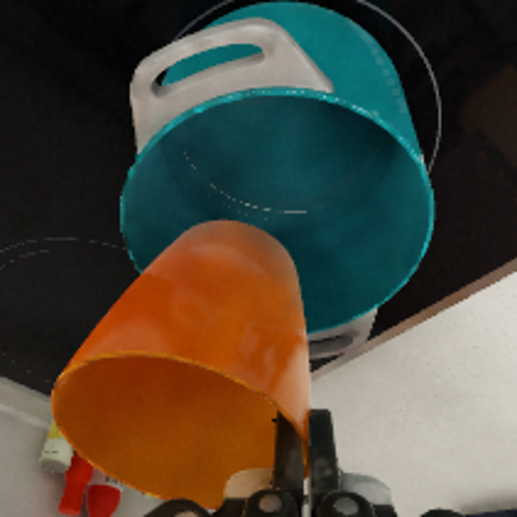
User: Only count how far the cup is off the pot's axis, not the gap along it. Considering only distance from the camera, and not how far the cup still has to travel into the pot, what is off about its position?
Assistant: It is too far from the camera
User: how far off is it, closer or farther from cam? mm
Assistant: farther, 14 mm
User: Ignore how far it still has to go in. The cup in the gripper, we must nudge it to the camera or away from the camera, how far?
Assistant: To the camera, 14 mm.
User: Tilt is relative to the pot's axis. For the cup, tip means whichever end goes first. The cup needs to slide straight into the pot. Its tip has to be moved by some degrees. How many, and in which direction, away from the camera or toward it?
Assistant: 5 degrees, toward the camera.
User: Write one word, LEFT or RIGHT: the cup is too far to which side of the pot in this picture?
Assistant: LEFT
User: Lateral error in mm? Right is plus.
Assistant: -14 mm
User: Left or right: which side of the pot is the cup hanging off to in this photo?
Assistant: left
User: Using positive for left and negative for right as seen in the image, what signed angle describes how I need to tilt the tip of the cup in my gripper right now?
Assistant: 8°
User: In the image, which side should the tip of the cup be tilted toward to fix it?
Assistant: Left
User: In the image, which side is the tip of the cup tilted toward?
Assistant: Right
